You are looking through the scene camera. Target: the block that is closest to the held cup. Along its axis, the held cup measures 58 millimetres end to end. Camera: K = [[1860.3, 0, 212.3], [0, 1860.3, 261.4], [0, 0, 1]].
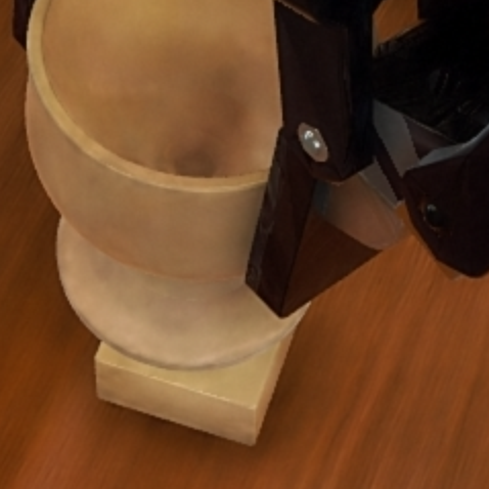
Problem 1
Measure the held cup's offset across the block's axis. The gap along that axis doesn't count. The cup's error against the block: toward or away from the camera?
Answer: Toward
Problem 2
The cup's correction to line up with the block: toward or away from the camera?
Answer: Away
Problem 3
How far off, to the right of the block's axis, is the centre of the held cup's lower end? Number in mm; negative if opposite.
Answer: -3
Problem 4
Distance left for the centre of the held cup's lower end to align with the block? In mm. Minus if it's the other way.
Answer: -3
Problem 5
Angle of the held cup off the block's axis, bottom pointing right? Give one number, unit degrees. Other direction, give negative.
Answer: -1
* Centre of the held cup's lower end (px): [189, 256]
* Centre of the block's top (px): [202, 311]
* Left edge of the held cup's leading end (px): [57, 249]
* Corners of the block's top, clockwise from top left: [149, 218], [309, 266], [258, 410], [91, 359]
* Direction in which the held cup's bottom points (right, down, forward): [-0.05, 0.49, 0.87]
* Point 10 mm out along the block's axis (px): [203, 282]
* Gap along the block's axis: 25 mm
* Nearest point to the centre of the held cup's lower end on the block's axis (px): [206, 236]
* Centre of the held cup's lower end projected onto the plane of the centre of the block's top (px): [186, 331]
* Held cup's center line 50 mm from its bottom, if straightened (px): [196, 67]
